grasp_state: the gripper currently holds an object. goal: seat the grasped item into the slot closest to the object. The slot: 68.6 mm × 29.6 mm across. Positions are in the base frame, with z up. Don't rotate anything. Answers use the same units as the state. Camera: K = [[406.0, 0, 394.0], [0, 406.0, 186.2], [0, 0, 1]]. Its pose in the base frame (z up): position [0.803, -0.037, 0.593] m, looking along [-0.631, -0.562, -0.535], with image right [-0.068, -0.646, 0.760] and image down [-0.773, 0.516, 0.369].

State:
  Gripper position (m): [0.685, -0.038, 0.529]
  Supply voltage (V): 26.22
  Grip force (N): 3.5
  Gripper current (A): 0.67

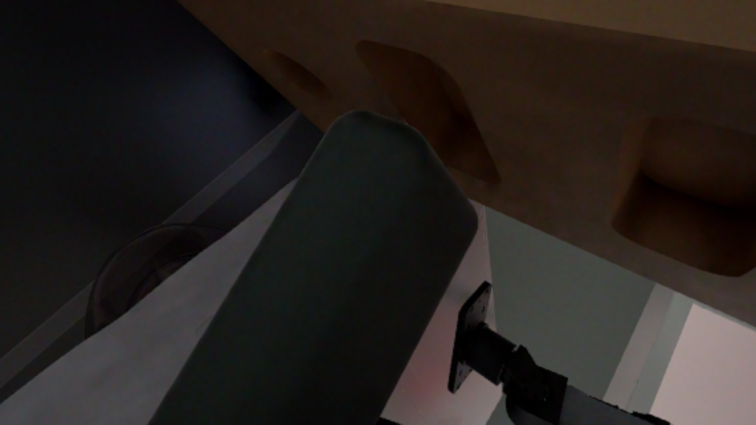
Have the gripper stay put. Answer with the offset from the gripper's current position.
[0.000, 0.000, 0.000]
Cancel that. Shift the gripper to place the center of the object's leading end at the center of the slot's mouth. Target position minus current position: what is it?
[0.010, -0.005, 0.000]
